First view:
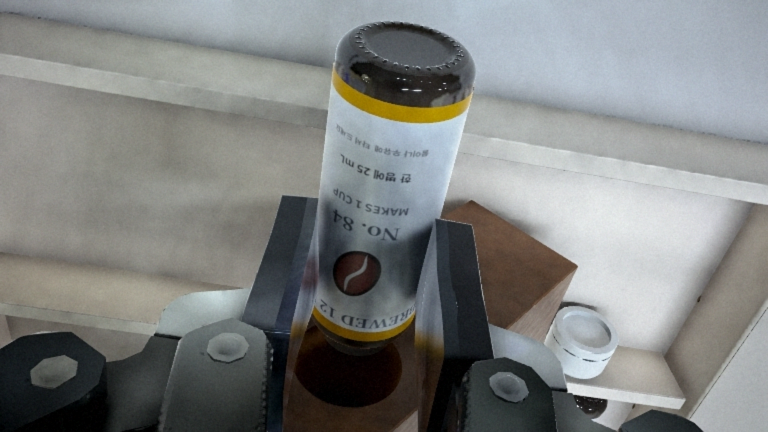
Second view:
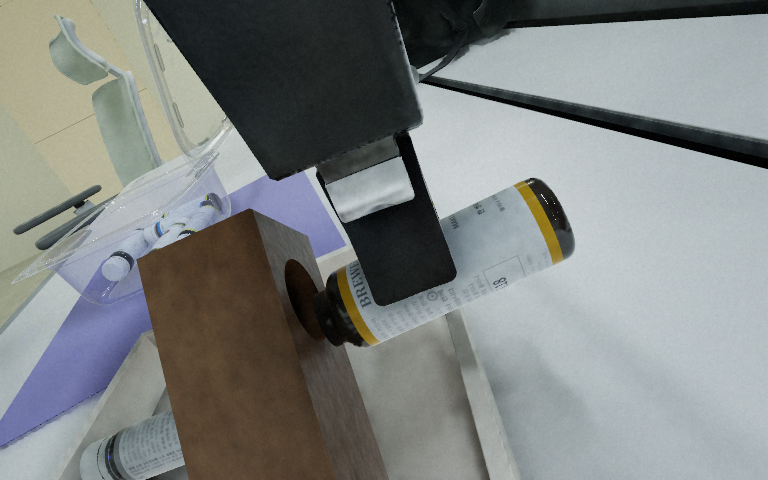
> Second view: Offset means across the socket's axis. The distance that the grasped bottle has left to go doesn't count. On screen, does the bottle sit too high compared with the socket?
No

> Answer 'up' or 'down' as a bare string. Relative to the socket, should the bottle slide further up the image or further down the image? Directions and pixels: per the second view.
up

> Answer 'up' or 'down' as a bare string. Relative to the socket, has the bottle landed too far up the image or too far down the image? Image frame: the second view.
down

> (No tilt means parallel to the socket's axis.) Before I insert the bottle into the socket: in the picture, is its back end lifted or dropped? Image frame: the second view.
Lifted

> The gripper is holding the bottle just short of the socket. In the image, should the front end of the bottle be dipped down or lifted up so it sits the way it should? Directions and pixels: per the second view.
up

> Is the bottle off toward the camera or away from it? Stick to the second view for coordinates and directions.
away

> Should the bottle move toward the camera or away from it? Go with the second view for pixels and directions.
toward
